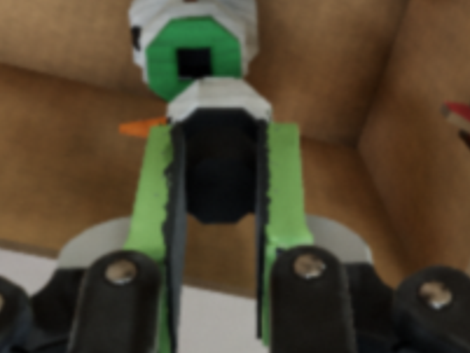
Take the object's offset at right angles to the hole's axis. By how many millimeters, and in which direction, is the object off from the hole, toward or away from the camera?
3.3 mm away from the camera
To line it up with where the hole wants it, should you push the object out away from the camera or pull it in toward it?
Pull in
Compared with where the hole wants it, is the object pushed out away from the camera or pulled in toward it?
Pushed out
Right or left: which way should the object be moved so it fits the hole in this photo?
left
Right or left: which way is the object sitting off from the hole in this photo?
right
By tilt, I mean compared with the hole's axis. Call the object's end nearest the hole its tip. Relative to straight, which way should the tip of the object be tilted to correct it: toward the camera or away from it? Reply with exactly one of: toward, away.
away
